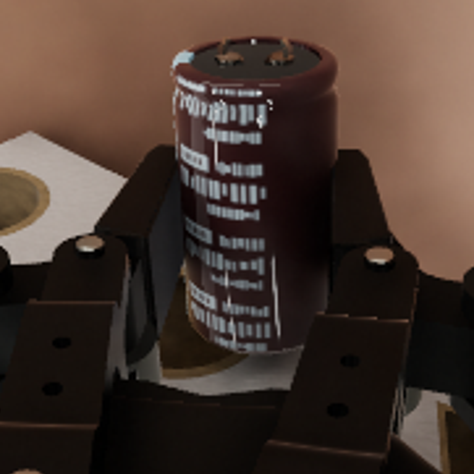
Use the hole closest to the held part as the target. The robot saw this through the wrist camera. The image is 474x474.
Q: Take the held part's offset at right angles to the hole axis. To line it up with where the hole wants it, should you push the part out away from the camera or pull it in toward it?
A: Push out
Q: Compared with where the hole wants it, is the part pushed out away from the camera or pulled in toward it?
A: Pulled in
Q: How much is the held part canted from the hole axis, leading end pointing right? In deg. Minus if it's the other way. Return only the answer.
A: 0
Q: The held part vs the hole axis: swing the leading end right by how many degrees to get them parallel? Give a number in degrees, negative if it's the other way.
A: 0
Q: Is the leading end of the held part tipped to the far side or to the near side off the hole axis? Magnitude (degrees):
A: 5° to the near side
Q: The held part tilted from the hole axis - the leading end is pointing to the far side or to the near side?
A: near side
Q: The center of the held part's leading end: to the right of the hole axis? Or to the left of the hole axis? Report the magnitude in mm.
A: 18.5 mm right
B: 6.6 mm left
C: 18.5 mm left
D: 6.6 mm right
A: A
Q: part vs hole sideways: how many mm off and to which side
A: 18.5 mm, right
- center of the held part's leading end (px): (261, 312)
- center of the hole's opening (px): (180, 319)
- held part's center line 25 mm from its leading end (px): (259, 217)
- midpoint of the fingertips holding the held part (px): (258, 194)
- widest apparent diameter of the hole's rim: 146 px
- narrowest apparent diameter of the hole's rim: 93 px
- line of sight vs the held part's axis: 54°
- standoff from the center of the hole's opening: 6.5 mm
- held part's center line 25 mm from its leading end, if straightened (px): (260, 223)
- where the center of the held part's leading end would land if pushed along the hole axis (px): (262, 333)
